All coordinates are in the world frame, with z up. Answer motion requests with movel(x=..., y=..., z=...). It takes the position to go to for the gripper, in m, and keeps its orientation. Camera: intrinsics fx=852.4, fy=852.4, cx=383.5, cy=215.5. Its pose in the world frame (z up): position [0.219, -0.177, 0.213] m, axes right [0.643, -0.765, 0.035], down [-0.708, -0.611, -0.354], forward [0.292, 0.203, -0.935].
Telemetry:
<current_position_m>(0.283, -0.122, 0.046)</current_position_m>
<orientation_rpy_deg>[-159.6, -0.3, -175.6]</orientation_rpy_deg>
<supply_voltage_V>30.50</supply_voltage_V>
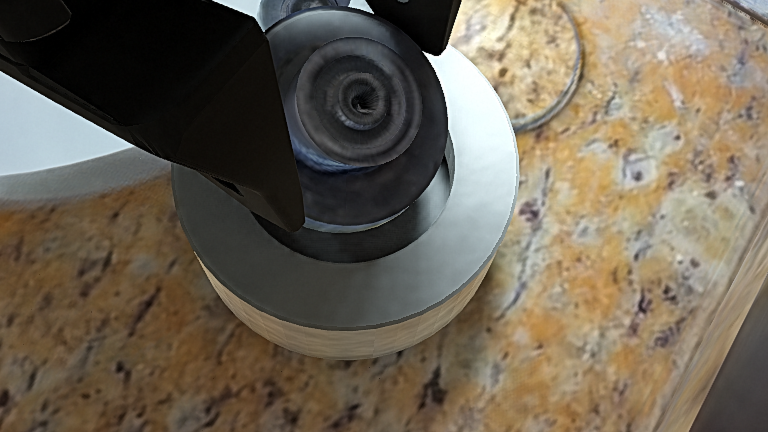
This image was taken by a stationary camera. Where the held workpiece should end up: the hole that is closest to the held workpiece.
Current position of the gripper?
(0.283, -0.122, 0.046)
